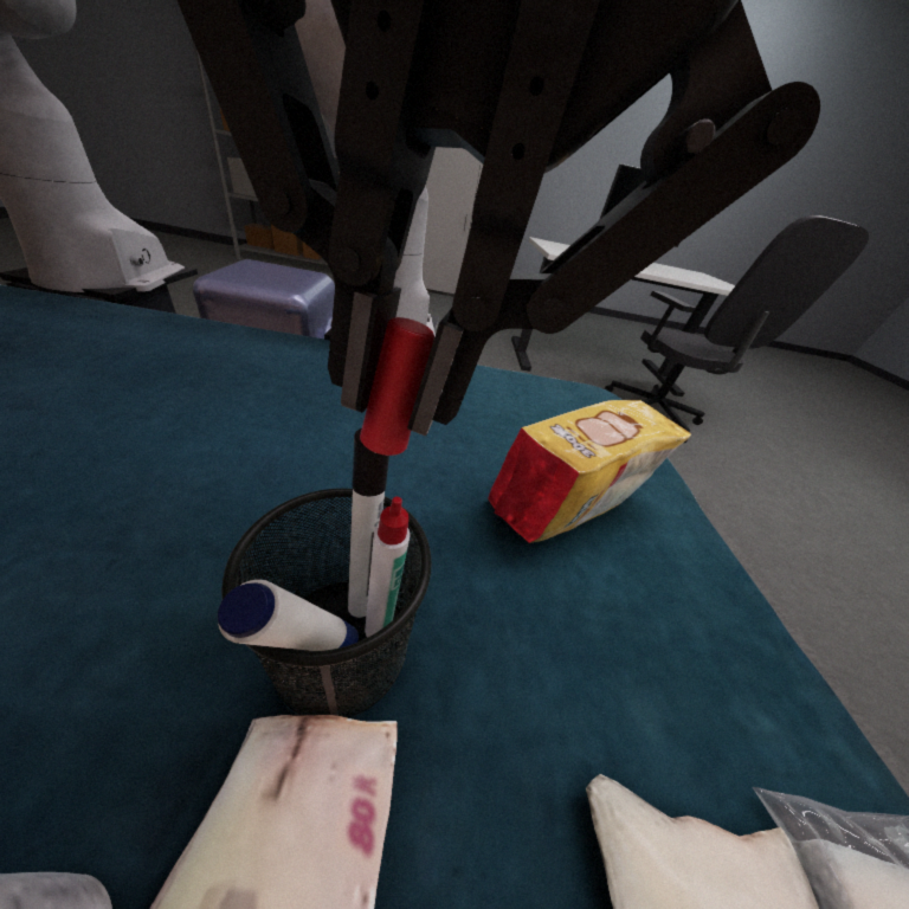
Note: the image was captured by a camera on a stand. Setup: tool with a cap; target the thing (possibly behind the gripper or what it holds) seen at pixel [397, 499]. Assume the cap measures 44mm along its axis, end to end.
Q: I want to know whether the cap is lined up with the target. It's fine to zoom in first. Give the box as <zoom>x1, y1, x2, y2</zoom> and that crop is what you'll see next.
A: <zoom>260, 340, 470, 550</zoom>
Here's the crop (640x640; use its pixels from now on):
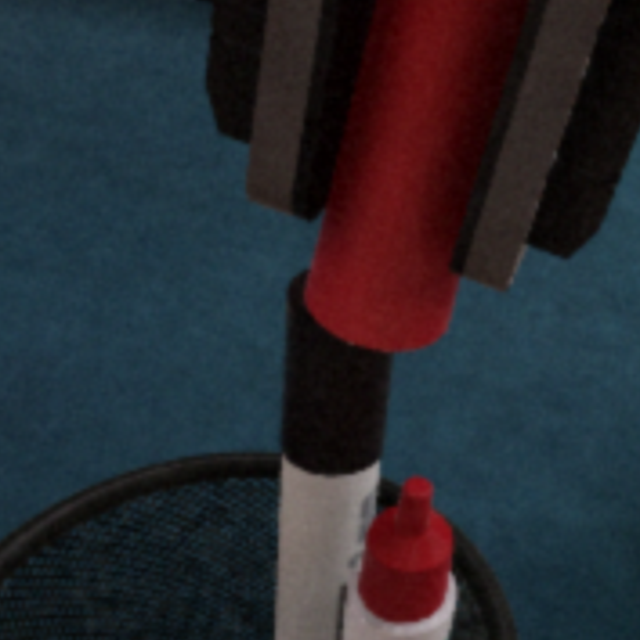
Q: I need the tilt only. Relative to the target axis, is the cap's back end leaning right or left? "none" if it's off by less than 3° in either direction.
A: Right
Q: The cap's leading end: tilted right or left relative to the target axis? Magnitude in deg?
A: Left, 9°
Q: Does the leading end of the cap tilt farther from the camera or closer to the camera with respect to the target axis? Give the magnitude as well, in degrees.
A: Closer, 3°
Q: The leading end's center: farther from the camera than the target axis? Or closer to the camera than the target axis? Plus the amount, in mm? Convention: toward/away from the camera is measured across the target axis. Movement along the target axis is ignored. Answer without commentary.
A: Farther, 3.9 mm
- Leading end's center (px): [378, 306]
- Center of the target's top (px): [417, 485]
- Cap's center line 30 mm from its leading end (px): [433, 83]
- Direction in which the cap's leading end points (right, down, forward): [-0.31, 0.77, 0.56]
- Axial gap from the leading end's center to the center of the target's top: 27.6 mm
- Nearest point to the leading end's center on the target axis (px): [432, 330]
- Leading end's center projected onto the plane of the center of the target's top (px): [370, 462]
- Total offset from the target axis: 7.7 mm
